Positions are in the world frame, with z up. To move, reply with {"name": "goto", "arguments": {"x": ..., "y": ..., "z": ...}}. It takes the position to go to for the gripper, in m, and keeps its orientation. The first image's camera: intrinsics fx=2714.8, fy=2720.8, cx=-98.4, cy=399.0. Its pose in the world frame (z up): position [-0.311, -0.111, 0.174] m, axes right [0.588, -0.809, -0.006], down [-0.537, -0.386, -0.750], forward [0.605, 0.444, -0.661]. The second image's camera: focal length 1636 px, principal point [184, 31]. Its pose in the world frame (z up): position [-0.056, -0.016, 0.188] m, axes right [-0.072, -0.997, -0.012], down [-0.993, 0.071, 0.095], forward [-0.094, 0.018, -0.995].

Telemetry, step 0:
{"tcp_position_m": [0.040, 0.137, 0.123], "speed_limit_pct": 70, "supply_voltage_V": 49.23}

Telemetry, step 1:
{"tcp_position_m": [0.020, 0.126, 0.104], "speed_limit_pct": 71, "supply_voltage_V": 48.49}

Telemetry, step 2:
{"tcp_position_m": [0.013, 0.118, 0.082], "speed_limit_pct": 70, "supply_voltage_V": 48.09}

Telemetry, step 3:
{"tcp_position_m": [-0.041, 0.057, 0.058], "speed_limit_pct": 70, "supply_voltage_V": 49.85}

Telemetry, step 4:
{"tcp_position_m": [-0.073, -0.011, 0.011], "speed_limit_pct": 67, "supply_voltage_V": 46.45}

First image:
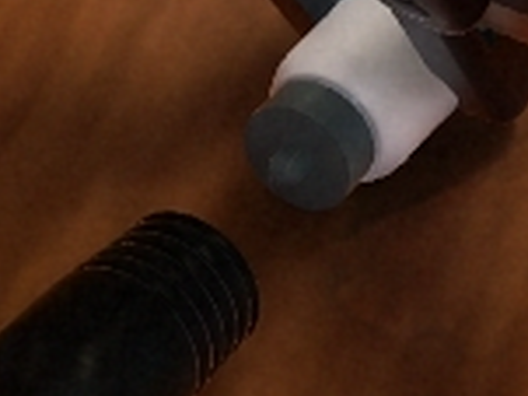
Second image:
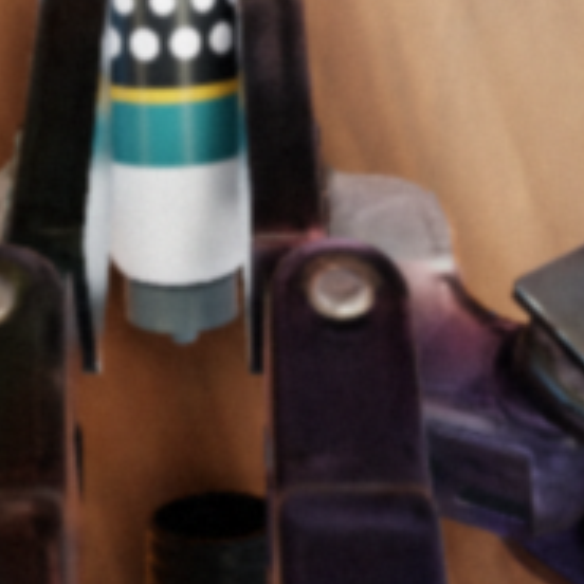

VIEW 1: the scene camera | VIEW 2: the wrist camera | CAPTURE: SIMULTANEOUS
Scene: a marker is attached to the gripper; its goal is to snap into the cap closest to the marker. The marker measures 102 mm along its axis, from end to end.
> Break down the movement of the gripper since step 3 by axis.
[-0.032, -0.068, -0.047]
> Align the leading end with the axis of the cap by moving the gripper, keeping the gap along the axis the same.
{"name": "goto", "arguments": {"x": -0.073, "y": -0.013, "z": 0.012}}
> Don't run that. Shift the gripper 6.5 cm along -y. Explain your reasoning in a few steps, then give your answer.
Now at [-0.073, -0.011, 0.011]
Move by [0.000, -0.065, 0.000]
x: -0.073 + 0.000 = -0.073
y: -0.011 - 0.065 = -0.076
z: 0.011 + 0.000 = 0.011
=> {"name": "goto", "arguments": {"x": -0.073, "y": -0.076, "z": 0.011}}
